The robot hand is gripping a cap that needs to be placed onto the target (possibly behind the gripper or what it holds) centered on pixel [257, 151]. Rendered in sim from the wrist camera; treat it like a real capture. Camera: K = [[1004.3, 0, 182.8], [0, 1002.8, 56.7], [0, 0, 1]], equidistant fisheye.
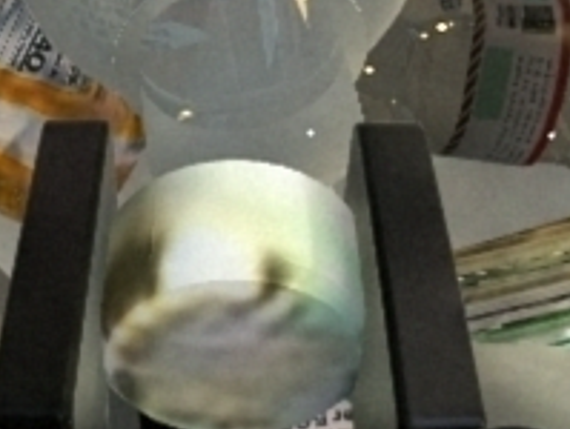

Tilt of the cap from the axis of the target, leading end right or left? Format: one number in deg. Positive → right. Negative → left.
6

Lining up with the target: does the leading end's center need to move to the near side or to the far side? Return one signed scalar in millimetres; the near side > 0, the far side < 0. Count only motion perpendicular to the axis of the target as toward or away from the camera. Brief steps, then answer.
Leading end at (234, 259), target at (257, 151)
Gap along the axis ≈ 11.4 mm
Pushed straight on, it lands at (222, 171)
Its miss has a component of 13.9 px to the far side
Scale that way ≈ 5.33 px/mm
Offset = 13.9 / 5.33 = 2.6 mm
Final answer: 2.6

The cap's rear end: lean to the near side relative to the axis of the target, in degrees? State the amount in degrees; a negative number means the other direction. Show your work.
If it were straight, the cap would be seen about 60° from end-on
It's seen about 46° from end-on
Its rear end leans 60 - 46 = 14° to the near side, so its leading end points to the far side
Final answer: 14

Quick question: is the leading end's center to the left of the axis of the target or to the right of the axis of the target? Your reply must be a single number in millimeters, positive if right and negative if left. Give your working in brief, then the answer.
Leading end at (234, 259), target at (257, 151)
Gap along the axis ≈ 11.4 mm
Pushed straight on, it lands at (222, 171)
Its miss has a component of 37.8 px left
Scale that way ≈ 9.14 px/mm
Offset = 37.8 / 9.14 = 4.1 mm
Final answer: -4.1
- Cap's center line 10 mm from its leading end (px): (233, 332)
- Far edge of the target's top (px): (265, 211)
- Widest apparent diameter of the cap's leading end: 260 px
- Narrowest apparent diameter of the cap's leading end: 180 px
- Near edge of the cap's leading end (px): (221, 160)
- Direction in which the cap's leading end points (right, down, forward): [0.04, -0.56, 0.82]
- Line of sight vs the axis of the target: 54°
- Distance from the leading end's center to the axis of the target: 4.9 mm
